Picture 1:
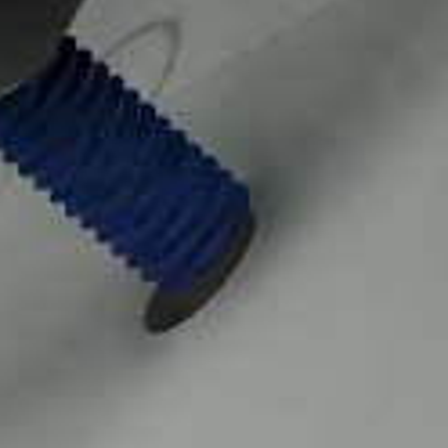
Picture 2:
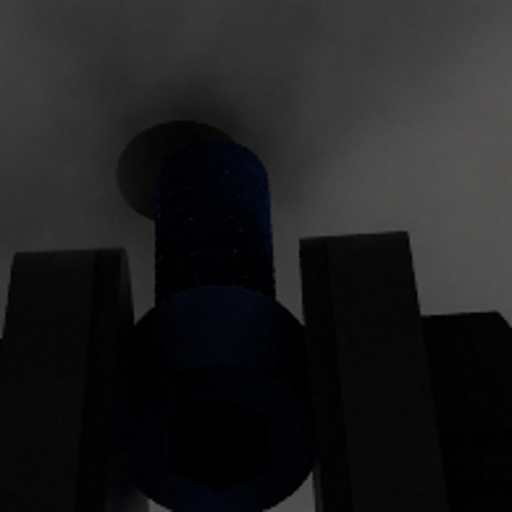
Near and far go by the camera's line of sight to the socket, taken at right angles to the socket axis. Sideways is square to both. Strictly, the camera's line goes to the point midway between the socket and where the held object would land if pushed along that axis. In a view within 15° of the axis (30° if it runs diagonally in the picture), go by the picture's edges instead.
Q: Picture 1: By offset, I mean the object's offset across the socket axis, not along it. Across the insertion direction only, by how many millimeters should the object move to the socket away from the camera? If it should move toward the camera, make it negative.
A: +1.5 mm
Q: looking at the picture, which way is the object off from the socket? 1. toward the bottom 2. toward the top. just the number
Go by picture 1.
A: 2
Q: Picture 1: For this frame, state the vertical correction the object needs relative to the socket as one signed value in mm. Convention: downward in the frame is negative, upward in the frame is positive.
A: -1.5 mm
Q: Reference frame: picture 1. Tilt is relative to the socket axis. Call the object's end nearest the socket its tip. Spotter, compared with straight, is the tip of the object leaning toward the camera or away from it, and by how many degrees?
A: Toward the camera, 2°
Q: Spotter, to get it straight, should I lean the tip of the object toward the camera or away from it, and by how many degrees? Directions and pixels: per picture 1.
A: Away from the camera, 2°
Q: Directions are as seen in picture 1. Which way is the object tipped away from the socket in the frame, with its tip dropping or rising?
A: dropping
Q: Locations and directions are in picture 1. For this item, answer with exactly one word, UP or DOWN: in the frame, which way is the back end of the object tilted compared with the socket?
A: UP
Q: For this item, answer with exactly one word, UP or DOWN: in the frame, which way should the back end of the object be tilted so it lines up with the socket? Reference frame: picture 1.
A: DOWN
